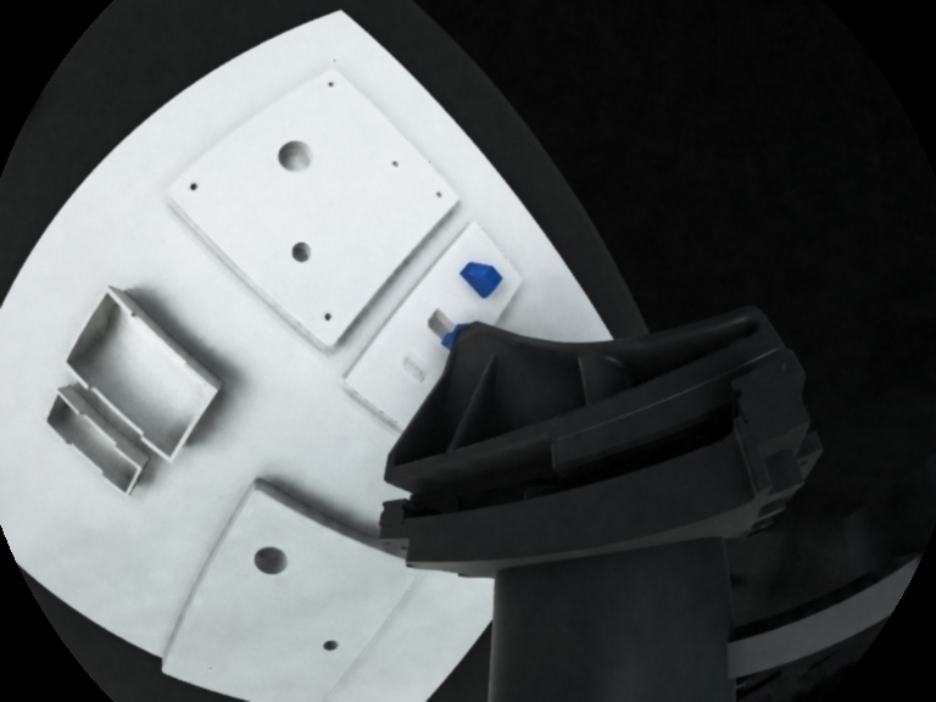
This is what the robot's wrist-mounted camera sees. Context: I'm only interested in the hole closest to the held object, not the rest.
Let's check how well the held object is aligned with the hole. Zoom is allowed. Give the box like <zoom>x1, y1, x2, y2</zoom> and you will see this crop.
<zoom>370, 270, 510, 410</zoom>
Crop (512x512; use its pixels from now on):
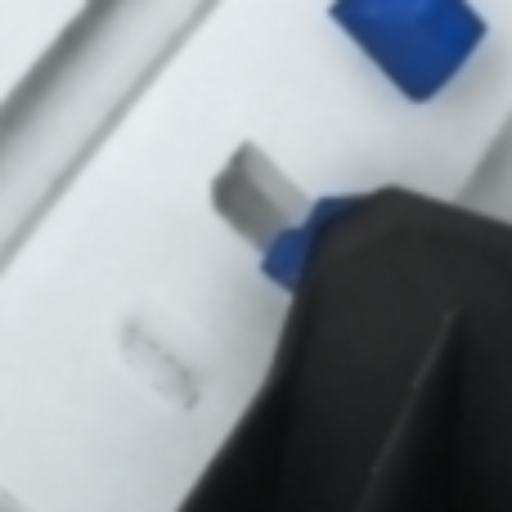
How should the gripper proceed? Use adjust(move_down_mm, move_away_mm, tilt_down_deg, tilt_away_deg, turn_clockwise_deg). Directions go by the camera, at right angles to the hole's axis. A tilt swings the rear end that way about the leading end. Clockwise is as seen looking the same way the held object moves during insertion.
adjust(-9.3, 0.6, 0, -4, 5)
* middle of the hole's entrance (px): (272, 211)
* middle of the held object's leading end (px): (313, 278)
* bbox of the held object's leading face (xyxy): [259, 229, 358, 331]
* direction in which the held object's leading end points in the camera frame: [-0.63, -0.03, 0.78]
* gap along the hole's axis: 12 mm
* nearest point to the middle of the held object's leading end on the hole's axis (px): (317, 209)
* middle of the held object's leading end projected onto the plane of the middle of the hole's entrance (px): (269, 276)
